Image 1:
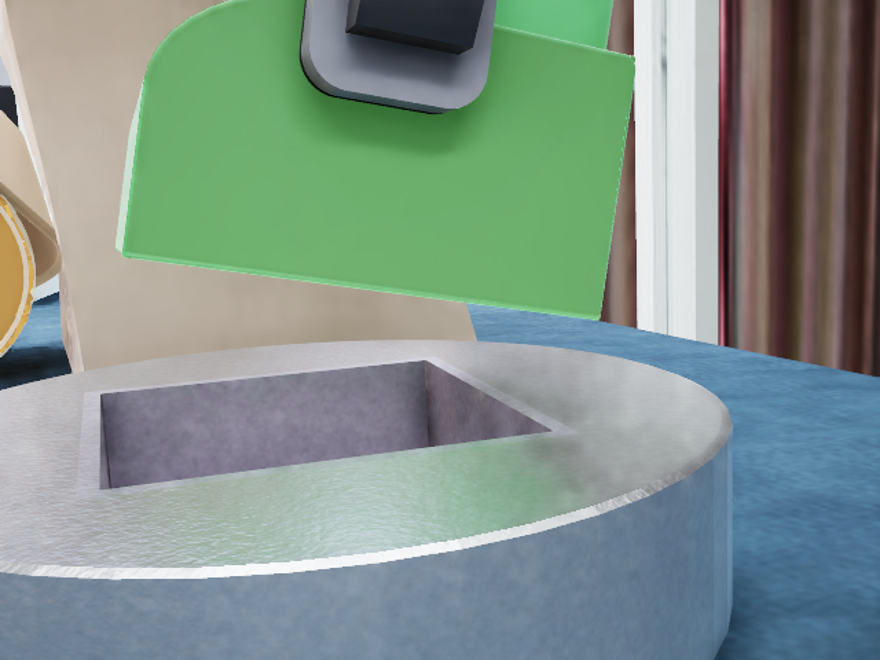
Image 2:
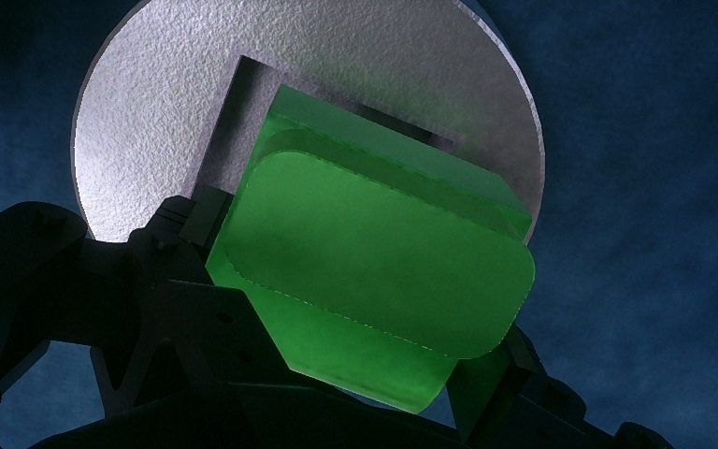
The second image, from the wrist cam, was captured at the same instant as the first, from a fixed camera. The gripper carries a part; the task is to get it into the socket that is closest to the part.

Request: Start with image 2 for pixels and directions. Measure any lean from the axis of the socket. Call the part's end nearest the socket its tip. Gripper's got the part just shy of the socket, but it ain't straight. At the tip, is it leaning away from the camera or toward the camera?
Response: Away
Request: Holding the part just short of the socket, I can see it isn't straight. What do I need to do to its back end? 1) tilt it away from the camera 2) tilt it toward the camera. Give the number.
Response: 1
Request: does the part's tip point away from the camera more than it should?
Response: yes
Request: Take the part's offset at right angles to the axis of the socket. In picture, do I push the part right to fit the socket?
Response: No
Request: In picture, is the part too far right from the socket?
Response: Yes
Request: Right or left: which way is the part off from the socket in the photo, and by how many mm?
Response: Right, 11.8 mm
